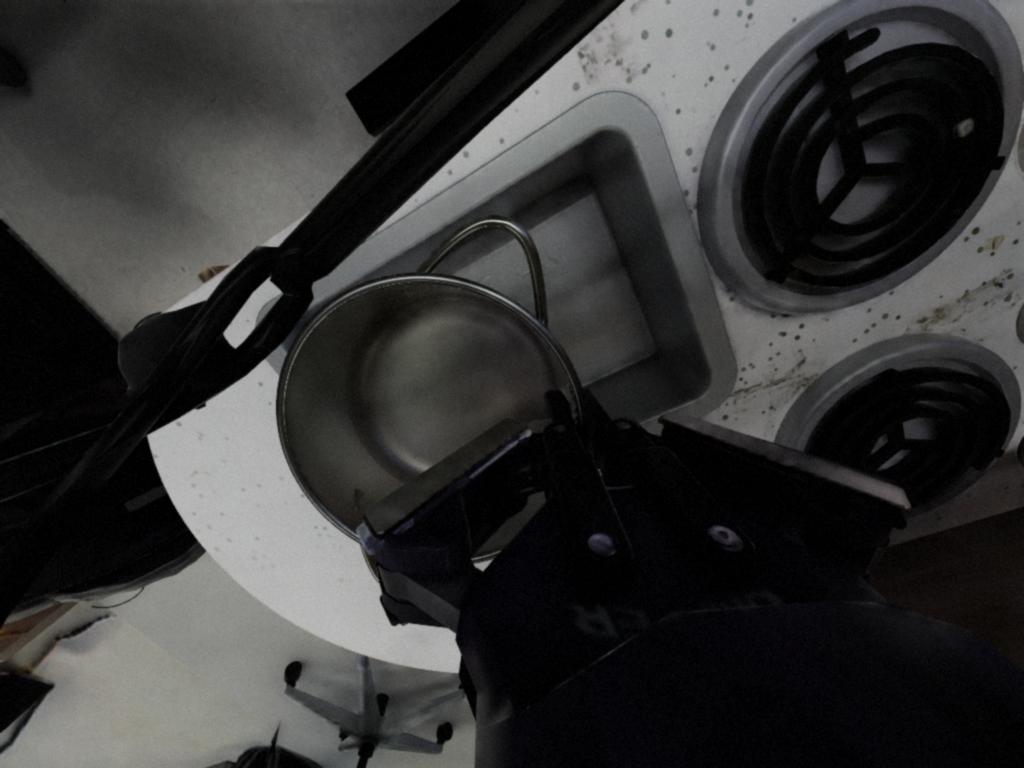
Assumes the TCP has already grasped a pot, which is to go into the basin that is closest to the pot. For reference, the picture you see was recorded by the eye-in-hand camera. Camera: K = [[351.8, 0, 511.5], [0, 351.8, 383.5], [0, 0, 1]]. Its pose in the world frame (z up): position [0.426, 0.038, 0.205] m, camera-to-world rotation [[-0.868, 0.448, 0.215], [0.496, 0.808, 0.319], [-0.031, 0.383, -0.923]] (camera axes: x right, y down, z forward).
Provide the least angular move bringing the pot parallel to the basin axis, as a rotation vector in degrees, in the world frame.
[-7, 4, 0]
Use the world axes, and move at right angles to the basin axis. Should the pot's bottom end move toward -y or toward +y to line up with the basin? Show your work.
Move to the right ≈ 15.9 mm, along [-0.66, 0.75, 0.00]
Move away from the viewer ≈ -20.9 mm, along [0.75, 0.66, 0.00]
y: 15.9 × 0.75 + -20.9 × 0.66 = -1.9 mm
So: -y
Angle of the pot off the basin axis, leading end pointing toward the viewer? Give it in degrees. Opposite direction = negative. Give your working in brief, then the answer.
Leading end at [457, 394]
50 mm back along its center line: [438, 426]
If it were straight, that would be at [438, 439]
The difference has a component of 12.1 px toward the viewer
At about 1.89 px/mm, that's 12.1 / 1.89 = 6.4 mm
Its tail end leans asin(6.4 / 50) = 7° that way, so its leading end points away from the viewer
So: -7
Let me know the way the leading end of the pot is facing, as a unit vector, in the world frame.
[0.07, 0.11, -0.99]
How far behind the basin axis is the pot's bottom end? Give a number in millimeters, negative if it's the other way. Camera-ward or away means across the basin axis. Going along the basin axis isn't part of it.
20.9
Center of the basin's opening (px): [496, 362]
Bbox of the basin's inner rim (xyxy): [267, 113, 719, 518]
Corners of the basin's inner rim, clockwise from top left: [267, 333], [624, 113], [719, 390], [416, 518]
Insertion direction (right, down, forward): [0.03, -0.38, 0.92]
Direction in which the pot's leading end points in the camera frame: [0.03, -0.26, 0.97]
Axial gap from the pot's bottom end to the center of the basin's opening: 16.2 mm
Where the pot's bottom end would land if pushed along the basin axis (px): [462, 383]
